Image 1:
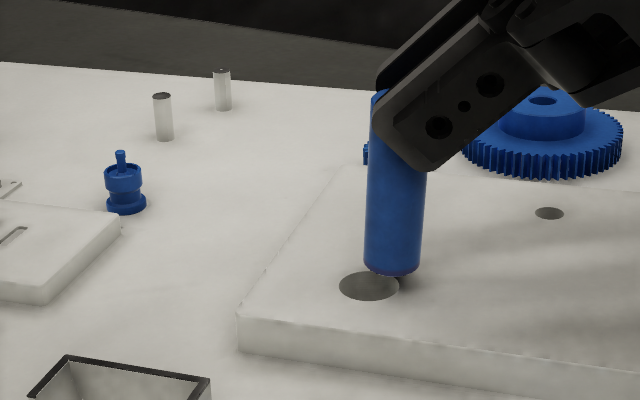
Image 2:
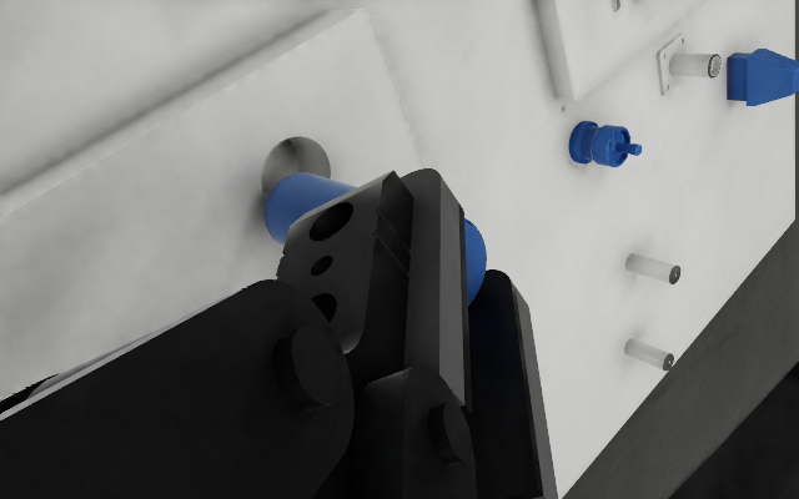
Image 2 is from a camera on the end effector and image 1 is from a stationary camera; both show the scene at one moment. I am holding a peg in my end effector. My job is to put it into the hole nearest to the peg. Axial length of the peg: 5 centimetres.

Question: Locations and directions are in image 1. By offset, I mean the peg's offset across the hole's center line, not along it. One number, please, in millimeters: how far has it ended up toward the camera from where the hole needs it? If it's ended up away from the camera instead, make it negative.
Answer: -2.1 mm

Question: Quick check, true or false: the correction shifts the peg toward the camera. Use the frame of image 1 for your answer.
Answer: True

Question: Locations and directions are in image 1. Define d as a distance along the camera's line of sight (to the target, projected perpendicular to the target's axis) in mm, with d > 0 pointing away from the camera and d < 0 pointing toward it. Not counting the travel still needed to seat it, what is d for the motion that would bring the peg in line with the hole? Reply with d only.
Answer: -2.1

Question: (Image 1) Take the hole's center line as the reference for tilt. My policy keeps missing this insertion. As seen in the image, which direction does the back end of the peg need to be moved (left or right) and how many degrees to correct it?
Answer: Left, 3.0 degrees

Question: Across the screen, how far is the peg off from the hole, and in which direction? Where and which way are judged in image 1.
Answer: 6.4 mm to the right

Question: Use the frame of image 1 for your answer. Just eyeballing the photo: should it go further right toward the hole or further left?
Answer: It should go further left.

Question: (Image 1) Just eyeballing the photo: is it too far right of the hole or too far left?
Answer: It's too far right.

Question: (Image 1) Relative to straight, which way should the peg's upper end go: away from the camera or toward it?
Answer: Its upper end should go away from the camera.
